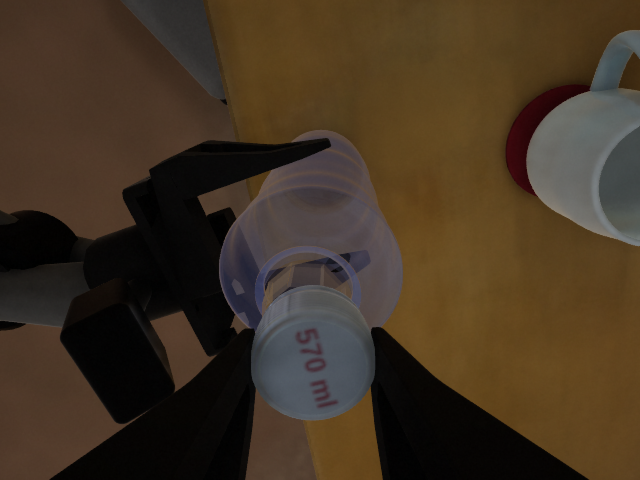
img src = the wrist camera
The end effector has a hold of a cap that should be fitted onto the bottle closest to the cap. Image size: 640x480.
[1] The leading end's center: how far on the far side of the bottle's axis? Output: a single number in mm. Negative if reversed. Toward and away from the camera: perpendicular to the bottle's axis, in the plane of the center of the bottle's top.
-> 1.5
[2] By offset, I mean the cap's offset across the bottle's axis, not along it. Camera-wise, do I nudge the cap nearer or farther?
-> nearer
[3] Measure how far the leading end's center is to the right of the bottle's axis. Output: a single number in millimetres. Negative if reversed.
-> 3.0
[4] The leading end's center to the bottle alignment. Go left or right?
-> Left
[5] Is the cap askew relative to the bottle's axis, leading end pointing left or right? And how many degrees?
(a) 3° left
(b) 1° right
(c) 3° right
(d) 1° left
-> a
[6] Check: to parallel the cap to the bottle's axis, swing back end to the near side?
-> No
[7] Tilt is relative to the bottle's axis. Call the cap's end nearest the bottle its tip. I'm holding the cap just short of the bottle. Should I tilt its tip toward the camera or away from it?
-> Toward the camera.
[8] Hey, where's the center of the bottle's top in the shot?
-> (304, 321)
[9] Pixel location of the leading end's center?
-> (312, 334)
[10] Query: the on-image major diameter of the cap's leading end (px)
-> 107 px
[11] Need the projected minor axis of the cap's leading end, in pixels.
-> 96 px
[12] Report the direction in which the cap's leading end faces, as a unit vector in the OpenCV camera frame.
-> [-0.03, -0.27, 0.96]
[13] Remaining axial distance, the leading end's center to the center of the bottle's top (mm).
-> 4.2 mm
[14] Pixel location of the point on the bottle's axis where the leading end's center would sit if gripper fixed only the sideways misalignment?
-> (303, 329)
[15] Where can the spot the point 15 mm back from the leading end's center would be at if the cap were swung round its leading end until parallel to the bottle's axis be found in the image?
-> (310, 366)
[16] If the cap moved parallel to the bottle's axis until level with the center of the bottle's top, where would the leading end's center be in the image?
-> (313, 326)
